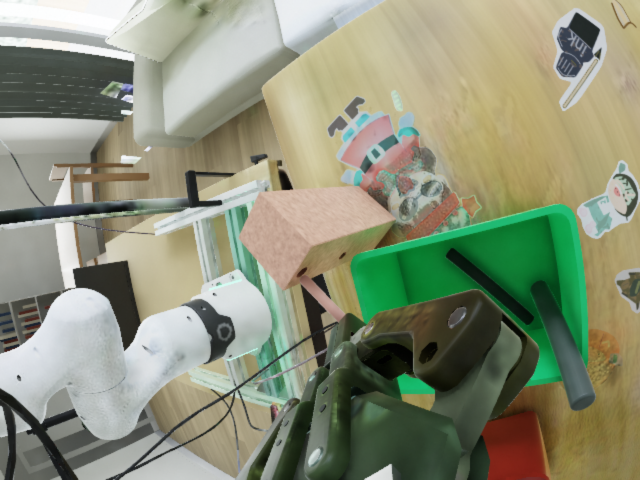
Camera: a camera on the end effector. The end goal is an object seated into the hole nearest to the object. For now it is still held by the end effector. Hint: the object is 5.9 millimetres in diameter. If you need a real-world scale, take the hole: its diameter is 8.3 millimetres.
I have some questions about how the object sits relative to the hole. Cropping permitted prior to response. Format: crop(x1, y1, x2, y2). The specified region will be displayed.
crop(270, 240, 370, 340)
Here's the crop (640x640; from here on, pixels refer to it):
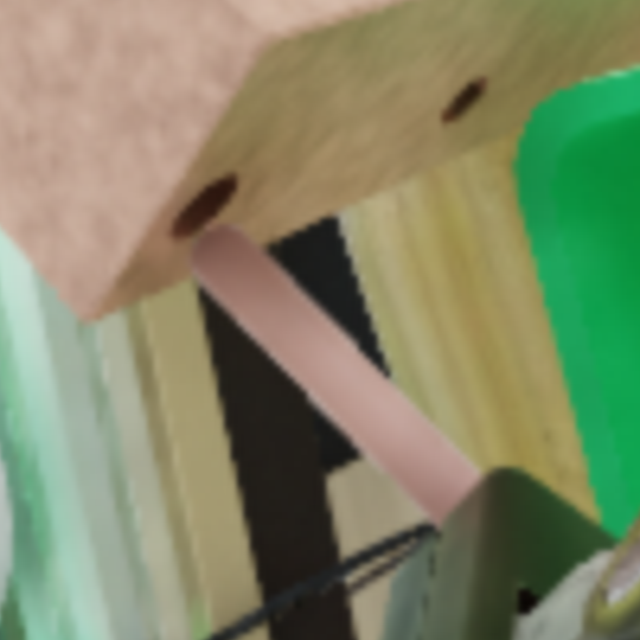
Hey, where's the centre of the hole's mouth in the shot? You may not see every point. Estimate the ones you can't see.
(204, 207)
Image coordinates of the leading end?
(204, 237)
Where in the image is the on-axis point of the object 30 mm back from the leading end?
(434, 475)
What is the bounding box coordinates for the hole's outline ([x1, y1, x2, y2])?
[168, 174, 239, 240]
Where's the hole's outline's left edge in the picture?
(170, 239)
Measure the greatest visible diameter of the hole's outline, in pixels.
92 px
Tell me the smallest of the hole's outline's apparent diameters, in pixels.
28 px
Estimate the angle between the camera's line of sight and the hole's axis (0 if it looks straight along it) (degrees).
72°
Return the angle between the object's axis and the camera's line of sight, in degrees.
72°
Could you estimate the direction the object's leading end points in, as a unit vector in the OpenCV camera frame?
[-0.68, -0.65, 0.35]
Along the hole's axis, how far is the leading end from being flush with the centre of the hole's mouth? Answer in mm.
1.5 mm
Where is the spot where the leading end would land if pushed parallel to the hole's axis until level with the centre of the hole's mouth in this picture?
(193, 226)
